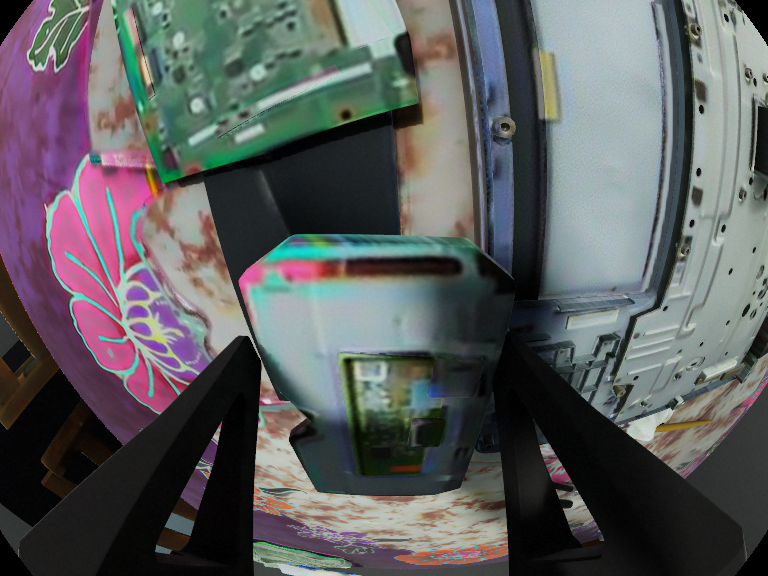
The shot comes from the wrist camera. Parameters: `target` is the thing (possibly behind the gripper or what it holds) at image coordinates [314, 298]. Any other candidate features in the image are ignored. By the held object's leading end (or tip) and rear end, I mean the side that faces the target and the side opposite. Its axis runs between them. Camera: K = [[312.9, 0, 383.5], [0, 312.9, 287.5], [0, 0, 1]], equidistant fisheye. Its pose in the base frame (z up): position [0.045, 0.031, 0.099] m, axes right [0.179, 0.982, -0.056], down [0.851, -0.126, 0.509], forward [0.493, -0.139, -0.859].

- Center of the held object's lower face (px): (380,407)
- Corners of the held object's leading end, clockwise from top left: (239,238), (515,234), (456,484), (310,483)
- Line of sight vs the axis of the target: 36°
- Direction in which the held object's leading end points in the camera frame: [0.02, -0.45, 0.89]
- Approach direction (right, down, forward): [0.06, -0.51, 0.86]
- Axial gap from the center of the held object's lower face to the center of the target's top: 31.7 mm
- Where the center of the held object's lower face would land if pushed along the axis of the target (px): (385,345)
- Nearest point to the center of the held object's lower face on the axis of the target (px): (289,356)

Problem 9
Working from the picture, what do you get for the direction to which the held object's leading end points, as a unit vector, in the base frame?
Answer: [0.06, -0.05, -1.00]

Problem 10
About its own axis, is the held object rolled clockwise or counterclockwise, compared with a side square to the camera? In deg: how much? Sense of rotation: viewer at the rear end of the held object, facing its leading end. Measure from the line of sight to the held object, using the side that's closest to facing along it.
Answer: Counterclockwise, 3°

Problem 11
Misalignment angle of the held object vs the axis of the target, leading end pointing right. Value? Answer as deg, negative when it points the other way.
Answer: -1

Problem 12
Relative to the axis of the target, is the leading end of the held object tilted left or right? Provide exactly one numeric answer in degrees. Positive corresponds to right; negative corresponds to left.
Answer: -1

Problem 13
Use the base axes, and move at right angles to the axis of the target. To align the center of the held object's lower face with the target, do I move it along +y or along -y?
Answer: -y

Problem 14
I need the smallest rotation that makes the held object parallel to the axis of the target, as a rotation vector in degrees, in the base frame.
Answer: [3, 3, 0]

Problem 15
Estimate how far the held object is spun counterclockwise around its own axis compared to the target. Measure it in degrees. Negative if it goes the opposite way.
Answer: -4

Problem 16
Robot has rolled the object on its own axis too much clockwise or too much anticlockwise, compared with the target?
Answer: clockwise

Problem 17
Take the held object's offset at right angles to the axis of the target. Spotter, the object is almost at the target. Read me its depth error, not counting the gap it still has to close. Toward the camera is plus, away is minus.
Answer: -14.2 mm

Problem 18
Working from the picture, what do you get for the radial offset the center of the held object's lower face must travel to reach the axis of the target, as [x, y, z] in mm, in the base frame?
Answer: [-25.7, -22.3, 0.0]
